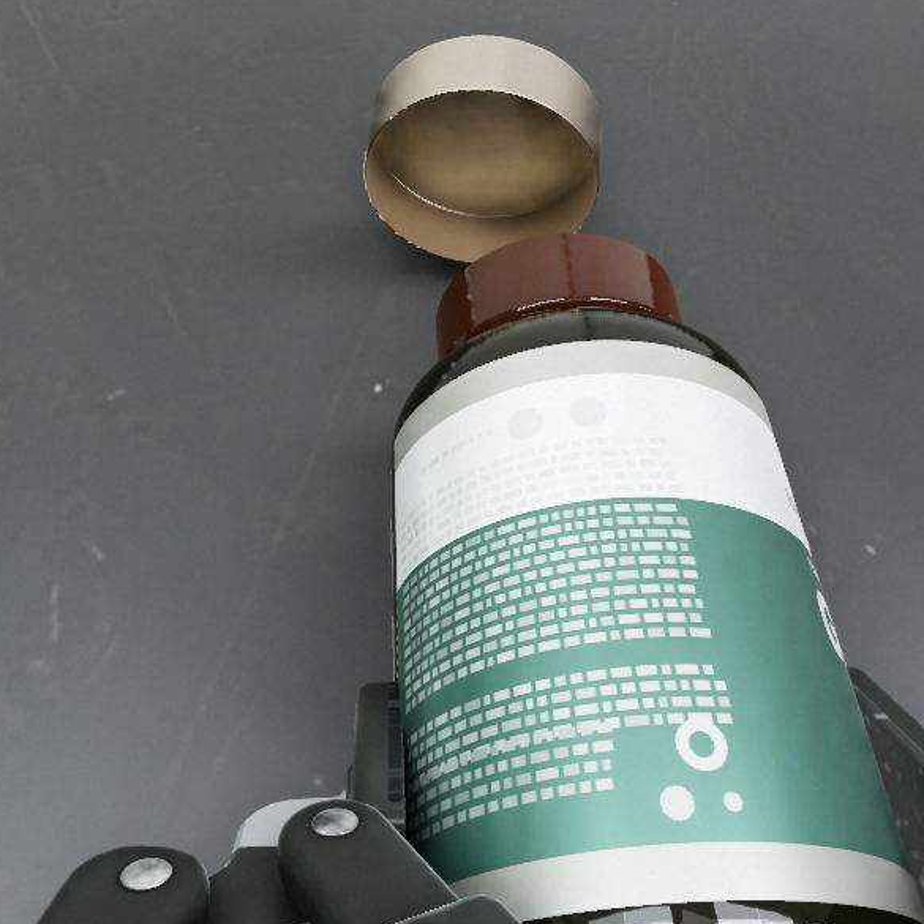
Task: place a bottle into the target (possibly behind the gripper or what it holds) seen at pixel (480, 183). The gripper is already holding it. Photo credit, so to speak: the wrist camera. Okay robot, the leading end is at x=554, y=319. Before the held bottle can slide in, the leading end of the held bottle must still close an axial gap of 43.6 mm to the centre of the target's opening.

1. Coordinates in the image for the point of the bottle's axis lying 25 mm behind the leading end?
x=571, y=426
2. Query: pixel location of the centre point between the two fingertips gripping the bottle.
x=601, y=718
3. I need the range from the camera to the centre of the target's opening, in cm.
23.4 cm
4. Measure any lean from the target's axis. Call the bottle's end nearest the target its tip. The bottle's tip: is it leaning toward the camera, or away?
away
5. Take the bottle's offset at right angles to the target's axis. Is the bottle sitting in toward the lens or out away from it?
in
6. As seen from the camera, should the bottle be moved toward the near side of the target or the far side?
far
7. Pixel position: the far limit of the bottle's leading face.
x=546, y=392
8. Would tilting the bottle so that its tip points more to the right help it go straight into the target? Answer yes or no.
yes
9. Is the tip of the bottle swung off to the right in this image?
No.
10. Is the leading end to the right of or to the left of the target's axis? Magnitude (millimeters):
Right, 17.0 mm
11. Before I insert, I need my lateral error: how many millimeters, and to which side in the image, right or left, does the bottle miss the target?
17.0 mm, right
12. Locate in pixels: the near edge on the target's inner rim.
x=482, y=89
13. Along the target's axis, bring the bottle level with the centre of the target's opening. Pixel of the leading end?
x=559, y=165
